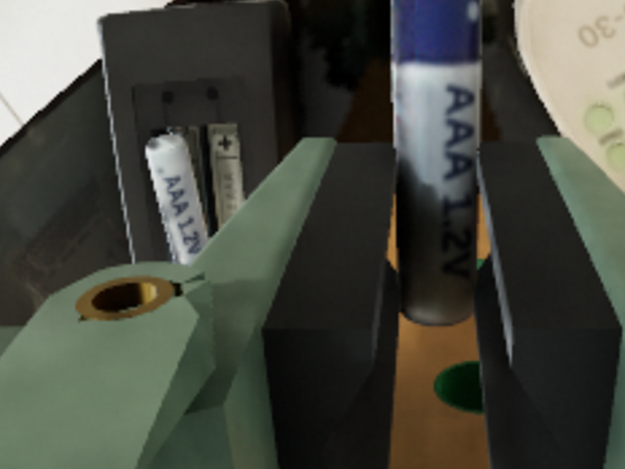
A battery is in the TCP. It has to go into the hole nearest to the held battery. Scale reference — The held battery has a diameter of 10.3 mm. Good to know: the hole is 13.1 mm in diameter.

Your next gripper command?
Move the battery 6.7 mm right and 2.6 mm away from the camera. Then slide it straight in.

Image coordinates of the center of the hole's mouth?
(484, 386)

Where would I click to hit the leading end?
(437, 312)

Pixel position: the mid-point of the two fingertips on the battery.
(437, 229)

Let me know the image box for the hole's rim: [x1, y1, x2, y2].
[438, 362, 531, 411]

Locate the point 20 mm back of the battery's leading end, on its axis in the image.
(437, 165)

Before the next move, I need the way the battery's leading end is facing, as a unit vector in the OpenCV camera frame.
[0.01, 0.87, 0.49]

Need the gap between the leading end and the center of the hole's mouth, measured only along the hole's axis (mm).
12.6 mm

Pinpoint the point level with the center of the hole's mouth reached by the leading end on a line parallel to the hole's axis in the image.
(436, 394)

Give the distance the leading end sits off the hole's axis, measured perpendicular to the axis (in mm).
7.2 mm
